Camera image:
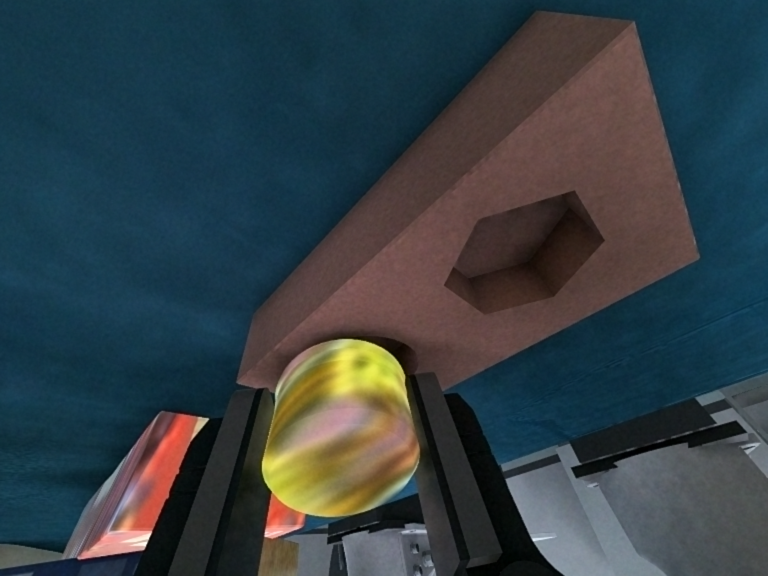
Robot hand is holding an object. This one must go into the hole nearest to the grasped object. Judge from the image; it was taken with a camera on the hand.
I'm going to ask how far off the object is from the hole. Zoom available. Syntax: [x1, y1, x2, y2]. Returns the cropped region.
[190, 240, 470, 520]
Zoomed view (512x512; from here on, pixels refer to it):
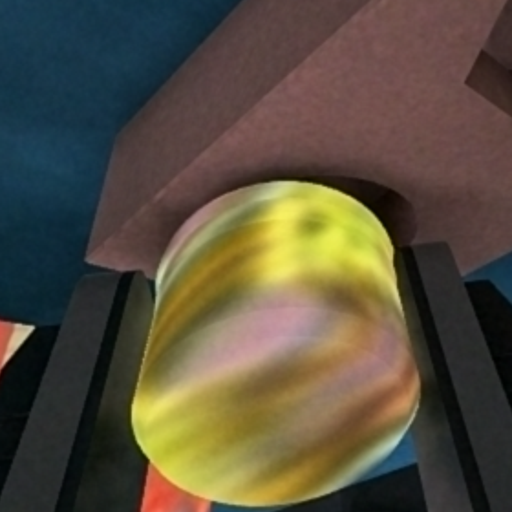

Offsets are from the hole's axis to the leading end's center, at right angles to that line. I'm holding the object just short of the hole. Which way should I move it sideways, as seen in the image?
Right.

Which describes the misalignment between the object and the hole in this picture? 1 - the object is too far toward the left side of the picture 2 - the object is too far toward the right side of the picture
1

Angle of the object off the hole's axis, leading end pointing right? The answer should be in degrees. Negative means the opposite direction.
-0.2

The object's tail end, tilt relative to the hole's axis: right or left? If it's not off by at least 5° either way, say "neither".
neither

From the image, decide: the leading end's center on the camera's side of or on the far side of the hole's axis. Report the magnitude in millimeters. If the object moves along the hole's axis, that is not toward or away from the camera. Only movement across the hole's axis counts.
camera's side, 5.9 mm

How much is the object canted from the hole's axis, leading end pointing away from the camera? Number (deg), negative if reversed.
20.4

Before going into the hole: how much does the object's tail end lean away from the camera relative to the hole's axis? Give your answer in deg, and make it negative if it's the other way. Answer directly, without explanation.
-20.4

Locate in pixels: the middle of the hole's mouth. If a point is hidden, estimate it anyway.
(311, 239)

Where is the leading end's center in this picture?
(278, 275)

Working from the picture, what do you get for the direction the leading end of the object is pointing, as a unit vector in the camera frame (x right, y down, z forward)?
[-0.13, -0.41, 0.90]

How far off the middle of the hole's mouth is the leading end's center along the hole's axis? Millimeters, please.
8.9 mm

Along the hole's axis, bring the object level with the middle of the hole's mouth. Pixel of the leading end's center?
(277, 223)

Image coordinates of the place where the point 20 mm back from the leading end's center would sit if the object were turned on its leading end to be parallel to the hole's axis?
(280, 427)
